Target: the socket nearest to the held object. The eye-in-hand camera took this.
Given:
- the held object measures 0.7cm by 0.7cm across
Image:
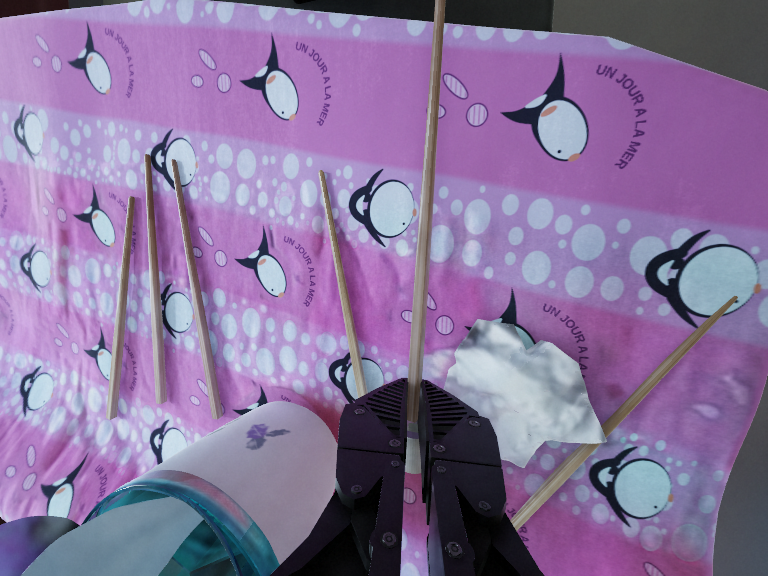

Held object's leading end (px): (412,421)
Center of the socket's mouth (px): (414,427)
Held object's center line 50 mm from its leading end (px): (417,343)
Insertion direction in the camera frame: [-0.03, 0.99, 0.13]
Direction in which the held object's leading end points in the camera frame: [-0.05, 0.99, 0.15]
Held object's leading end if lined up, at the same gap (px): (414,423)
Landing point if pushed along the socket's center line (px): (411,425)

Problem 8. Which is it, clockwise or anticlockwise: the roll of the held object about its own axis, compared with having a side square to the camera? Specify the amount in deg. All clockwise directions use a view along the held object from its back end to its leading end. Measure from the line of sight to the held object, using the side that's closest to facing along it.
Can't tell exactly from this view: somewhere between 43° clockwise and 10° clockwise. I'd look again from closer, or from another side.

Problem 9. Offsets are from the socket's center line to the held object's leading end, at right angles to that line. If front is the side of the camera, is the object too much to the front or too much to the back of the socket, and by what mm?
Too much to the back, 1.7 mm.

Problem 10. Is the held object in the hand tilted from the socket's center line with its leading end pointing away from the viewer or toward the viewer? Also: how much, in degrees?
Away, 1°

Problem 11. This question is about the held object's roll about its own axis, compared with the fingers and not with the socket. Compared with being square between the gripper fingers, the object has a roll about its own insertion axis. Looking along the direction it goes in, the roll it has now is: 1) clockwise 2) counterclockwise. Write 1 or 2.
1

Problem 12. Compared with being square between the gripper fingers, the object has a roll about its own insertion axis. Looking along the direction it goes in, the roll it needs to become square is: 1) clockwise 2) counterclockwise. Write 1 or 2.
2

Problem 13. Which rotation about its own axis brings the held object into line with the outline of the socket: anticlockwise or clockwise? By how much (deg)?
Can't tell exactly from this view: probably between 3° clockwise and 30° anticlockwise. A closer look or another angle would help.

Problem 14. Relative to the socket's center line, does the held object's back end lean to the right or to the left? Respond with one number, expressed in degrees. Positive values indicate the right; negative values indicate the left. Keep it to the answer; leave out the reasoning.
1

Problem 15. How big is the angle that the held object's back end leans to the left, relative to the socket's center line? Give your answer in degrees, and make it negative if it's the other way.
-1
